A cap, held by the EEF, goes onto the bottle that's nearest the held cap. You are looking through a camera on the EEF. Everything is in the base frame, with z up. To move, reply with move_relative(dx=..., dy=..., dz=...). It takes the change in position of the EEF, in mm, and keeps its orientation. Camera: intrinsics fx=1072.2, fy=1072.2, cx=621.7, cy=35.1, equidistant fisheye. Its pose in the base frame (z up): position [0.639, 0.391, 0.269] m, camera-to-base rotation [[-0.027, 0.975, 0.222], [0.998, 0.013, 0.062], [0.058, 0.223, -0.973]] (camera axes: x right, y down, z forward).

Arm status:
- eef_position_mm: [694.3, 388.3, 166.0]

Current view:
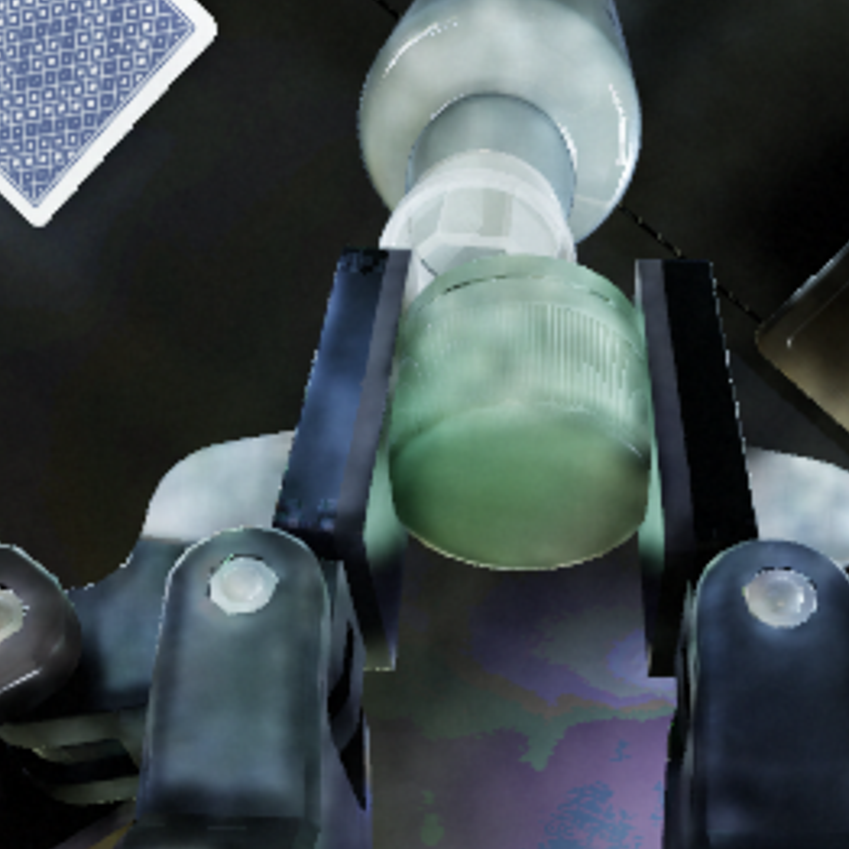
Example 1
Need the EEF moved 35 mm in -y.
move_relative(dx=0.0, dy=-35.0, dz=0.0)

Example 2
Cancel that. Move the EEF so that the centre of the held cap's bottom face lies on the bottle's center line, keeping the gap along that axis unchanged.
move_relative(dx=1.3, dy=-6.2, dz=0.0)
